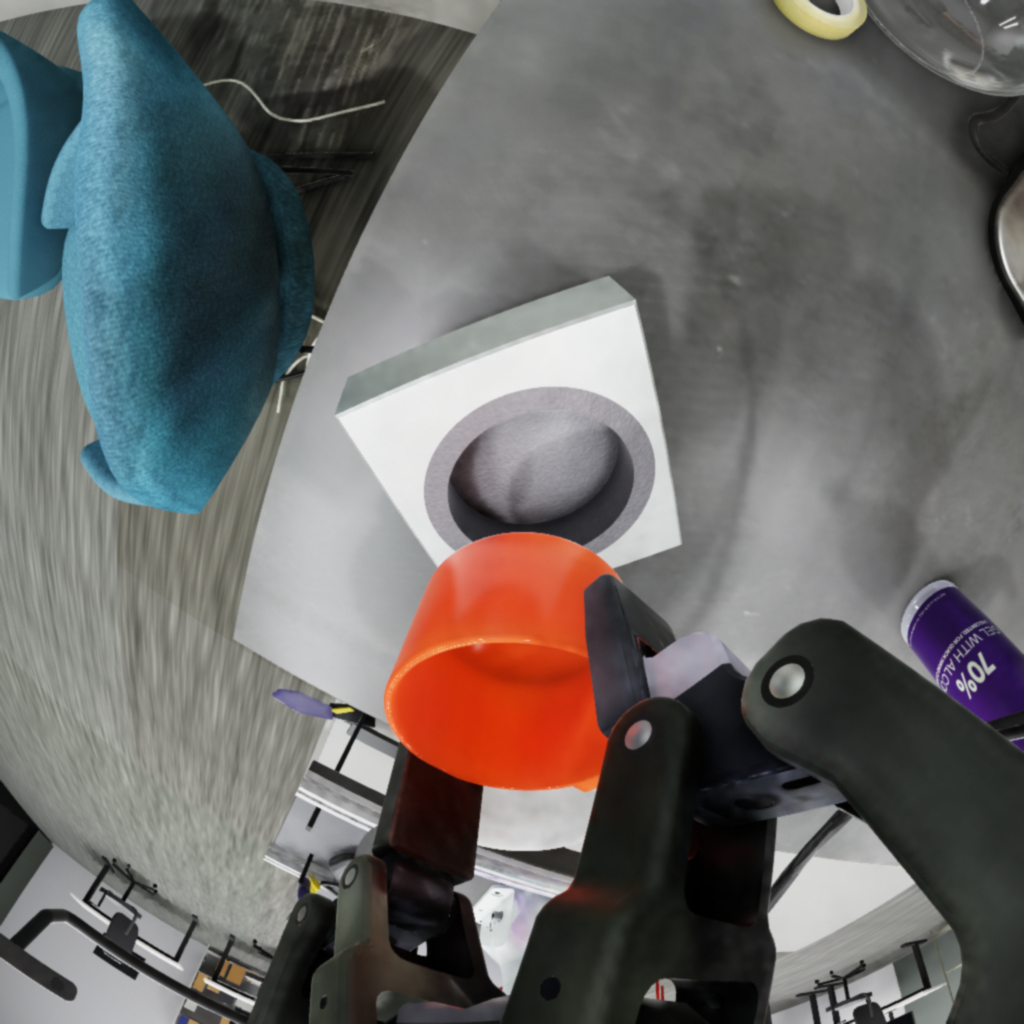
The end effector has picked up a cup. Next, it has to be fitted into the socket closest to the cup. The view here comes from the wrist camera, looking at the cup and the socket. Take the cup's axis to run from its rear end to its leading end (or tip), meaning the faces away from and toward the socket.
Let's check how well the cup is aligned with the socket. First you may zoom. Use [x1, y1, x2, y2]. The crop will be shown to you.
[140, 250, 760, 870]
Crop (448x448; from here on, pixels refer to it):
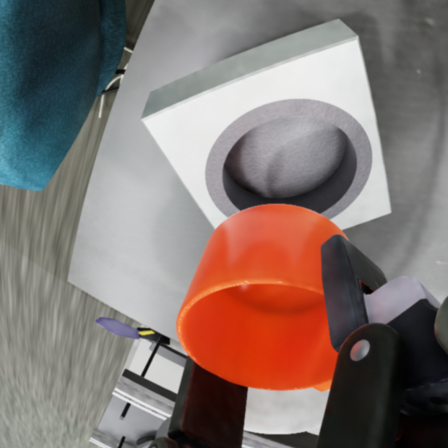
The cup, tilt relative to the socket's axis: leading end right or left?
right
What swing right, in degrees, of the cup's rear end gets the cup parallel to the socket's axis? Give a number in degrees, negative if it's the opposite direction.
+9
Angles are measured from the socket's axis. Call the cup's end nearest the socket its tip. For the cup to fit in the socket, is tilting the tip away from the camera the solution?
No
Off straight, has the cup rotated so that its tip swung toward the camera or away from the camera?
Away from the camera
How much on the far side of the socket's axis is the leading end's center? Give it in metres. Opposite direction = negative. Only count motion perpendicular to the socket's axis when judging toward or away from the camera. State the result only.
+0.004
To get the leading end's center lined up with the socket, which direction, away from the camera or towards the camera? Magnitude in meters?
0.004 m towards
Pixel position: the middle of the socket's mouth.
[291, 175]
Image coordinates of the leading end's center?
[279, 262]
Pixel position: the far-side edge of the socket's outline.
[299, 220]
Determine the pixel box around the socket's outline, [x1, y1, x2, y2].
[222, 115, 356, 222]
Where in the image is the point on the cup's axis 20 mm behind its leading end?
[275, 306]
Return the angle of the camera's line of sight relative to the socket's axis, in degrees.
40
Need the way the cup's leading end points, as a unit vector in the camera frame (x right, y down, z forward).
[0.08, -0.51, 0.86]
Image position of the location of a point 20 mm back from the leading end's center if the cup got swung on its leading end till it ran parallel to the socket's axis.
[288, 312]
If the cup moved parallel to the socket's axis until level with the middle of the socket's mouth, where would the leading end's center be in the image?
[266, 188]
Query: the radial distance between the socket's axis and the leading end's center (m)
0.012
